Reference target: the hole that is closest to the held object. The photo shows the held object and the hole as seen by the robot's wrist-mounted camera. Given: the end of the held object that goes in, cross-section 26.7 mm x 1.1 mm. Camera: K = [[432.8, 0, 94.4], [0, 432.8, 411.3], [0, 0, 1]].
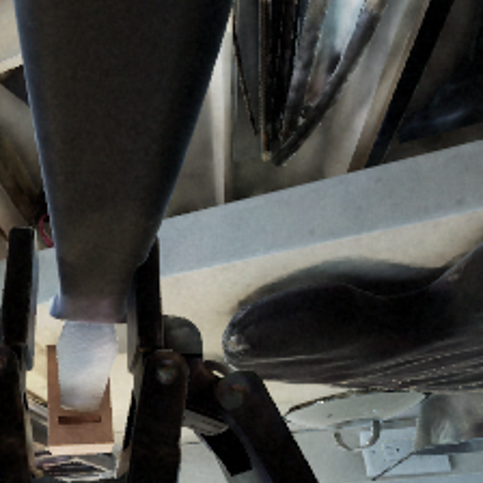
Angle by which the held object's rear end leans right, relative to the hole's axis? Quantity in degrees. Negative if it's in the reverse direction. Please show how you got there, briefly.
Leading end at (80,410)
50 mm back along its center line: (81,390)
If it were straight, that would be at (80,389)
The difference has a component of 0.8 px right
At about 1.62 px/mm, that's 0.8 / 1.62 = 0.5 mm
Its rear end leans asin(0.5 / 50) = 1° that way, so its leading end points left
Final answer: 1
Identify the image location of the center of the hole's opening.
(79,419)
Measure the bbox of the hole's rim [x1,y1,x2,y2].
[57, 414, 101, 424]
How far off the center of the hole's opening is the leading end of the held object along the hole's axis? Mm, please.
Hard to tell when looking along the axis: probably 0 to 13 mm. A side view would help.
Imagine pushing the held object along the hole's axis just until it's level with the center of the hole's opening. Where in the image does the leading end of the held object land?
(80,412)
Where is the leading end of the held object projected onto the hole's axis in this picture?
(79,417)
